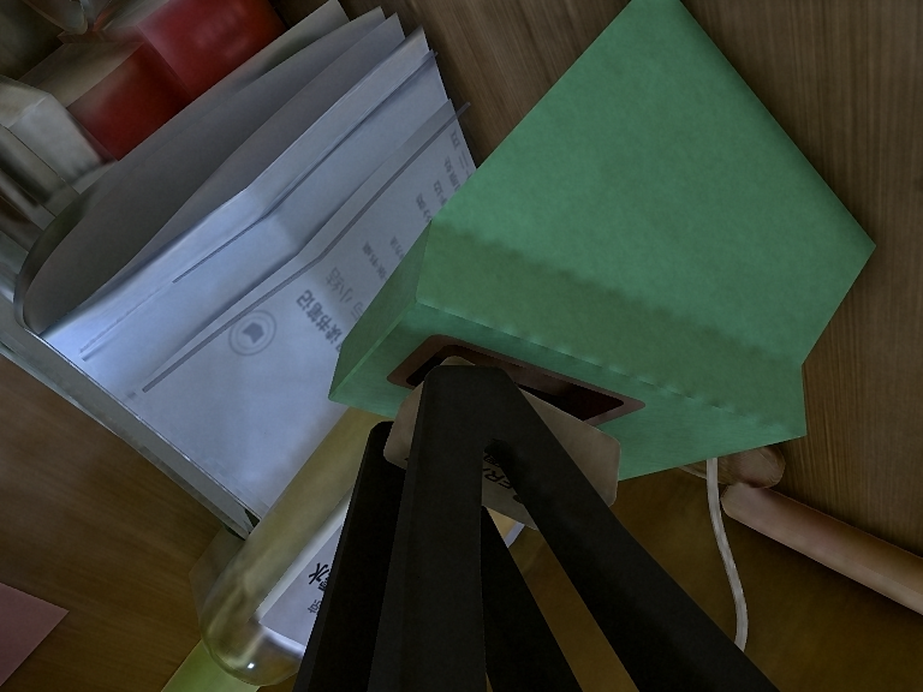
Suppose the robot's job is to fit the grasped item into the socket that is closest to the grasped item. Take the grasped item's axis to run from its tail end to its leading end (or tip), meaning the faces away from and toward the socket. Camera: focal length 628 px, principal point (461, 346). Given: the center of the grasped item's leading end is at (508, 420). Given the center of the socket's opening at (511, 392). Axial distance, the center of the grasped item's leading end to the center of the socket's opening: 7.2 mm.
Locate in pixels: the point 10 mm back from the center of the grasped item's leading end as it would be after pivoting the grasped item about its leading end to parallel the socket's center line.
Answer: (502, 469)
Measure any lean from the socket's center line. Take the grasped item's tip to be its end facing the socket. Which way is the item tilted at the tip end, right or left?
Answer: Right
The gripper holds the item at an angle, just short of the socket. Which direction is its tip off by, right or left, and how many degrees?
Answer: Right, 5 degrees
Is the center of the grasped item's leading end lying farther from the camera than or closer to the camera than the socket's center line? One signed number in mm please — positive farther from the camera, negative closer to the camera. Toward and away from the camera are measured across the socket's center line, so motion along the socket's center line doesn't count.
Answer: -3.0
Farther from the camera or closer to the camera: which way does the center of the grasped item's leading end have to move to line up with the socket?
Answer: farther
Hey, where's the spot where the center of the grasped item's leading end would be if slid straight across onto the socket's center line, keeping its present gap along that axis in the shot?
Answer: (507, 424)
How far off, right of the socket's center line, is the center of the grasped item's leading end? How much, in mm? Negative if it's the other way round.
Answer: 0.1
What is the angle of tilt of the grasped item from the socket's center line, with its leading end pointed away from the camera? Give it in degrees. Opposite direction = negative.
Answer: 12
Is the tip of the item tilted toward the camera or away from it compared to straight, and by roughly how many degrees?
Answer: Away from the camera, 12°
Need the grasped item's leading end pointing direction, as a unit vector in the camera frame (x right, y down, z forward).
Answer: [0.24, -0.77, 0.59]
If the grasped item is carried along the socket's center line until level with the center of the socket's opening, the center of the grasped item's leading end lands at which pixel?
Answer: (512, 386)
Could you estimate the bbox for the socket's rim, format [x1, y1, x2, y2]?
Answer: [402, 342, 629, 430]
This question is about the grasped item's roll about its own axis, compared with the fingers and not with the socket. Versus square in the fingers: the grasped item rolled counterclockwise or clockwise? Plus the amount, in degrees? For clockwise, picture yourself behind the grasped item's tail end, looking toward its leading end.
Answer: 0°
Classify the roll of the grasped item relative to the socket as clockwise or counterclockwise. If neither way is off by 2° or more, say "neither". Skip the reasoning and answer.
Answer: neither
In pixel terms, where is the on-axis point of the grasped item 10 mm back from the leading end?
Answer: (498, 464)
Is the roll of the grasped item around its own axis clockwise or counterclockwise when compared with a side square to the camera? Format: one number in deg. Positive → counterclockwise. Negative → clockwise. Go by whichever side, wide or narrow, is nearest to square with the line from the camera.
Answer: -25
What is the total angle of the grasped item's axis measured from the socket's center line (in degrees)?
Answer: 13
